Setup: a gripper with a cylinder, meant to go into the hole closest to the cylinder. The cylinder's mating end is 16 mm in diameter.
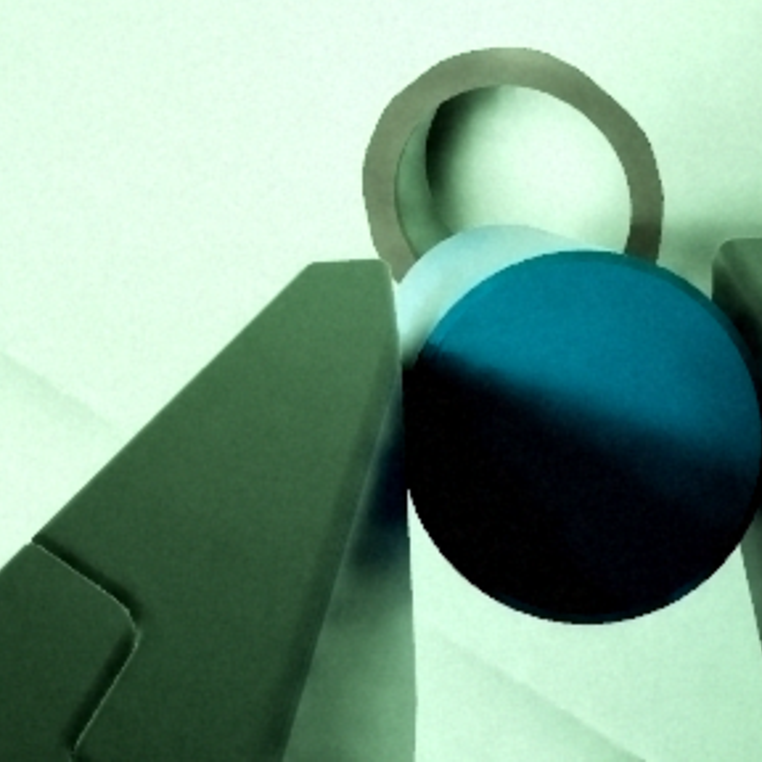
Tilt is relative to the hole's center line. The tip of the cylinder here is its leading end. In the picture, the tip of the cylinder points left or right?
left
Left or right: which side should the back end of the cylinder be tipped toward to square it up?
Left
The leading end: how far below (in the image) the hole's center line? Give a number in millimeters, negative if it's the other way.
5.5
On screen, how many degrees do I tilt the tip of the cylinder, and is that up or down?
19°, up
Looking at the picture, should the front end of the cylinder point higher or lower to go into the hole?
higher
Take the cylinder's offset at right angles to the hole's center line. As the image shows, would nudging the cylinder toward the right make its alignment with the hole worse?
Yes
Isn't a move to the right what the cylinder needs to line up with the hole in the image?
No
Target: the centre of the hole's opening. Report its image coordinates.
(510, 202)
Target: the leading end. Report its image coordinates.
(505, 346)
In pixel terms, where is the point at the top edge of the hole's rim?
(511, 84)
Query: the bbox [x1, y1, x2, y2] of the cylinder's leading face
[383, 224, 627, 470]
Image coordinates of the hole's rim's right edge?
(631, 214)
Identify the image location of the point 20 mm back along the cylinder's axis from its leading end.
(530, 373)
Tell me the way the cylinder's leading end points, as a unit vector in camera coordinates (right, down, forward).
[-0.02, 0.08, 1.00]
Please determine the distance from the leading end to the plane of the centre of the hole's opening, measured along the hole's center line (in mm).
12.3
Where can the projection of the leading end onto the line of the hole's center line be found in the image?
(464, 262)
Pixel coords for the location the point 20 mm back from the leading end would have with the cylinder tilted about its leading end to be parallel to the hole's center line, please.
(420, 479)
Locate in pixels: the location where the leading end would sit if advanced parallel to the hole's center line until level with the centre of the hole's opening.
(548, 280)
